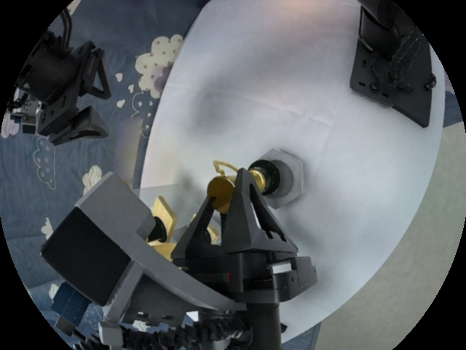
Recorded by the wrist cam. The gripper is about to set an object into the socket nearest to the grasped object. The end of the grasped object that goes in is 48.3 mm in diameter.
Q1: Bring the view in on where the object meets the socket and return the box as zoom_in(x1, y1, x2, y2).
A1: zoom_in(210, 120, 320, 230)
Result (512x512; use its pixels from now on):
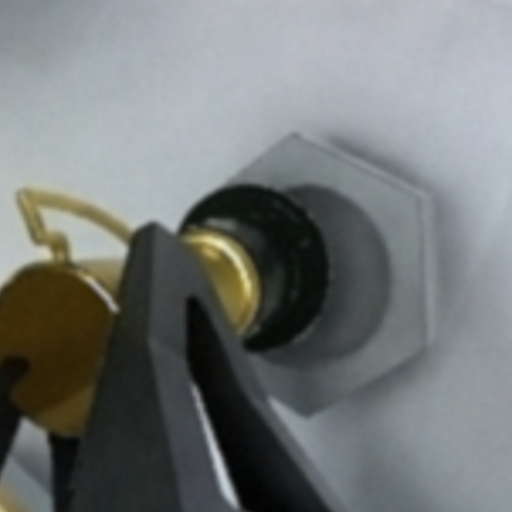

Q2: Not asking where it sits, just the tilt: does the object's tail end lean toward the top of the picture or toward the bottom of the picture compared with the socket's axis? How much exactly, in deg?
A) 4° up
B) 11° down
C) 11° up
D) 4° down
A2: D

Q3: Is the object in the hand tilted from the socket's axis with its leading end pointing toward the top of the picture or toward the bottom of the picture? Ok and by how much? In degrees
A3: 4° up

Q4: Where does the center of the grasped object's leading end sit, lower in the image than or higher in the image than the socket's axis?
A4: Higher

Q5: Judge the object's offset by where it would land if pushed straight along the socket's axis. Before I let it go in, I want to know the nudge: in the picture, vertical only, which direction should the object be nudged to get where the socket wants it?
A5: Down

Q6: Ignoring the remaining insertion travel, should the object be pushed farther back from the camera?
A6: No.
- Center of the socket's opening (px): (300, 278)
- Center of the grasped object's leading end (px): (248, 269)
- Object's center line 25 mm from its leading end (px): (214, 284)
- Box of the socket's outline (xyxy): [216, 184, 391, 370]
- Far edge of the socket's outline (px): (218, 298)
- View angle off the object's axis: 22°

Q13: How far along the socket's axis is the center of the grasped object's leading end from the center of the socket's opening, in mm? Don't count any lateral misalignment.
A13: Can't tell exactly from this far: probably 0 to 13 mm. A closer look would help.
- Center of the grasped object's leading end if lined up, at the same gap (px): (293, 280)
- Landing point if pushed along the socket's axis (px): (257, 267)
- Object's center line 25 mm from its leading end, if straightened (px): (212, 277)
